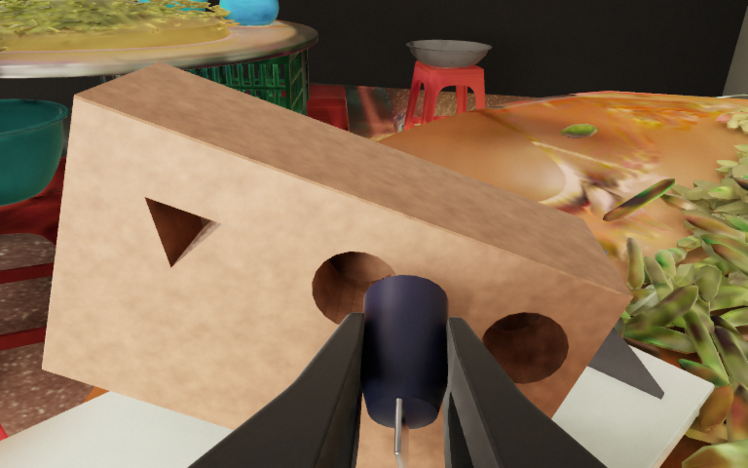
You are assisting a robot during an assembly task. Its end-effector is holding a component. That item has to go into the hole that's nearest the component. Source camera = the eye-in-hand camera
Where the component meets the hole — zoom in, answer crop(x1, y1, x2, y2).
crop(270, 88, 650, 468)
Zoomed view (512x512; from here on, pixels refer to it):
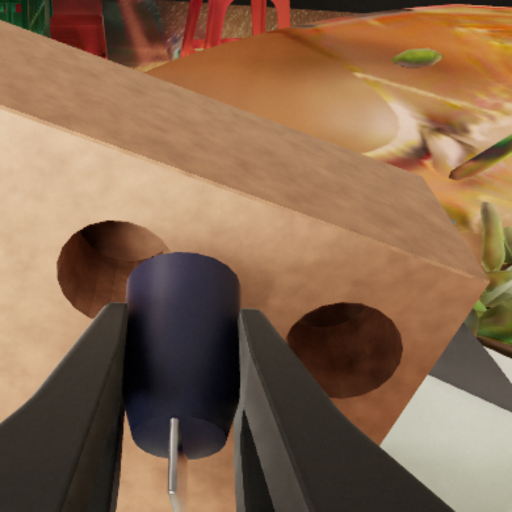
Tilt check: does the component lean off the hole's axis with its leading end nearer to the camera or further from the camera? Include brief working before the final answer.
If it were straight, the component would be seen about 32° from end-on
It's seen about 53° from end-on
Its tail end leans 53 - 32 = 21° further from the camera, so its leading end points nearer to the camera
So: Nearer
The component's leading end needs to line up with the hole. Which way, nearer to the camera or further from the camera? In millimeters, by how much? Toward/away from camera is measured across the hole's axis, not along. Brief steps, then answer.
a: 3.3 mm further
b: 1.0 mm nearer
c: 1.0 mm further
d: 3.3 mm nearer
Leading end at (183, 288), hole at (116, 274)
Gap along the axis ≈ 3.8 mm
Pushed straight in, it lands at (183, 276)
Its miss has a component of 5.4 px nearer to the camera
Scale that way ≈ 5.16 px/mm
Offset = 5.4 / 5.16 = 1.0 mm
So: c
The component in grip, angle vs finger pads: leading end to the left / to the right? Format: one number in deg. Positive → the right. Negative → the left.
0
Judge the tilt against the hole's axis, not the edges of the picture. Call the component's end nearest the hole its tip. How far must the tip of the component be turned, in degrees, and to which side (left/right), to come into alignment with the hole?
2 degrees, right
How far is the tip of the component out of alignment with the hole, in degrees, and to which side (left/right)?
2 degrees, left
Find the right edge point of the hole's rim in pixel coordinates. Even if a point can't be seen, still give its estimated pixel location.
(177, 281)
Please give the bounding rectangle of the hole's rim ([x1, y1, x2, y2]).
[56, 220, 177, 324]
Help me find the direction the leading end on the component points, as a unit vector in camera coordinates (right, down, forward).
[0.06, -0.72, 0.70]
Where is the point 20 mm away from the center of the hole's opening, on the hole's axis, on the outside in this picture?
(103, 347)
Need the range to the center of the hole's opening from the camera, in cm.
12.8 cm
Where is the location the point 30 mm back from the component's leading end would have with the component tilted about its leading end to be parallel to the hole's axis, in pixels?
(178, 417)
